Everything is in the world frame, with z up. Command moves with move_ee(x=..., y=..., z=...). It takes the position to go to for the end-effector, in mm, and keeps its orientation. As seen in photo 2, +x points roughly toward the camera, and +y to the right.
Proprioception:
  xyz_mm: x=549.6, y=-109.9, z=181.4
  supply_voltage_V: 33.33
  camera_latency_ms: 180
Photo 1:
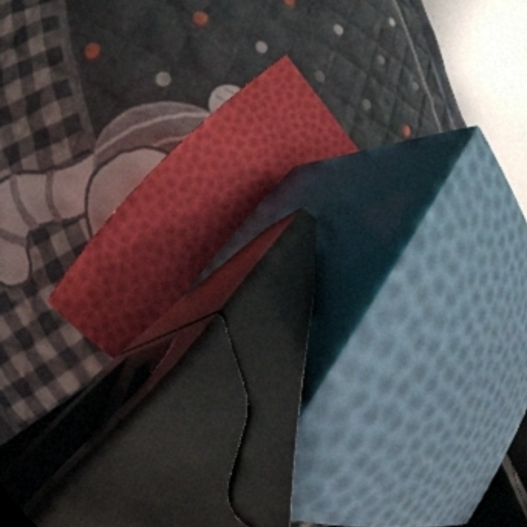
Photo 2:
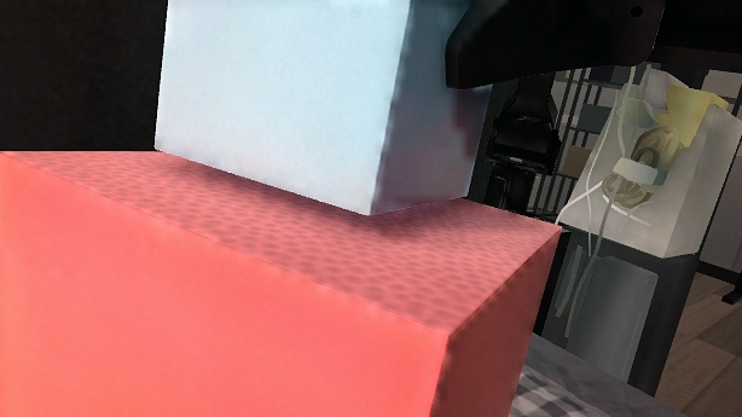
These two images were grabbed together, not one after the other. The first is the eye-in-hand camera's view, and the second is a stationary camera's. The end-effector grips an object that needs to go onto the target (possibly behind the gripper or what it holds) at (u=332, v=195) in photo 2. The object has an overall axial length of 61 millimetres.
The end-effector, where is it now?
x=549.6, y=-109.9, z=181.4
